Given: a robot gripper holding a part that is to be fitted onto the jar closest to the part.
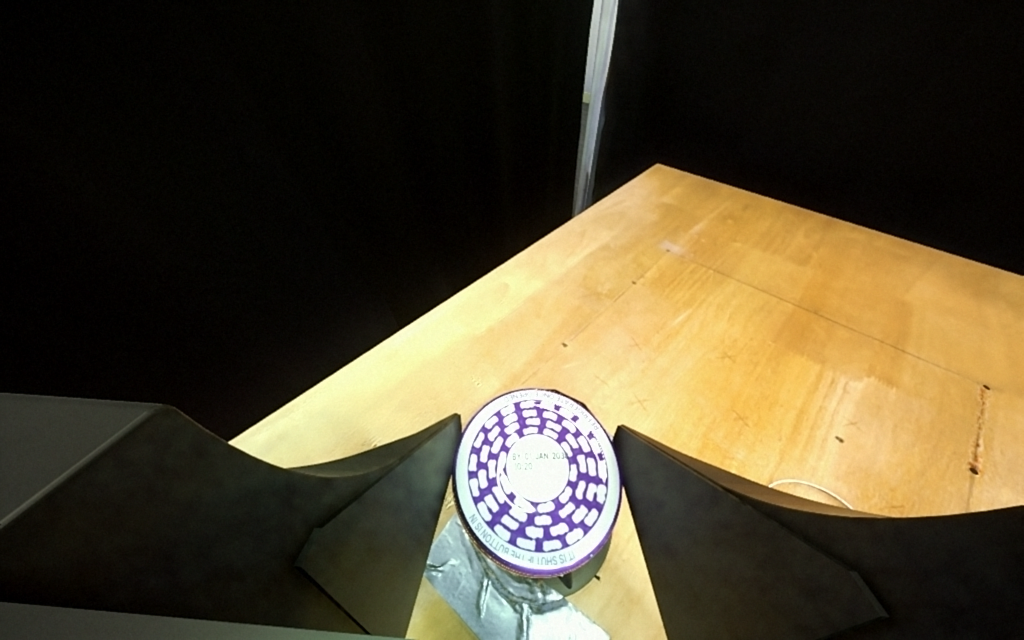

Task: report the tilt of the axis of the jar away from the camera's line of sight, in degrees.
17.6
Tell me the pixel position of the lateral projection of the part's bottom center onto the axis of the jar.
(543, 443)
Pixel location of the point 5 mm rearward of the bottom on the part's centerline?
(537, 467)
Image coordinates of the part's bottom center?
(535, 470)
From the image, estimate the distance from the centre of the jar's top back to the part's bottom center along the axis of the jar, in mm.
7.4
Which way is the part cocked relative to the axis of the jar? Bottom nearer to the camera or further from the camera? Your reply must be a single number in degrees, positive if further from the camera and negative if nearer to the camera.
+1.4
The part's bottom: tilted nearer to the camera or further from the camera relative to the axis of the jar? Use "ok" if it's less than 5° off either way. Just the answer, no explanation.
ok
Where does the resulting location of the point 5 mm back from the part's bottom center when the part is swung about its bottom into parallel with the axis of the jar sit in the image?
(535, 466)
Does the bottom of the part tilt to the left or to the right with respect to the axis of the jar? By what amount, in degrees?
6.3° left
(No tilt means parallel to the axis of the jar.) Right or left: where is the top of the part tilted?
right
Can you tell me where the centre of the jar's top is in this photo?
(542, 449)
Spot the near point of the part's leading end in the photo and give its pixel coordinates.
(528, 577)
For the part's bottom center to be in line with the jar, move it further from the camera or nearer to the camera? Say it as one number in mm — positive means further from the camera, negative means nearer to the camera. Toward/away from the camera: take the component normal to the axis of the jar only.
+11.0
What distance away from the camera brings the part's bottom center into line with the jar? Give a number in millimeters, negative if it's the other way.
+11.0
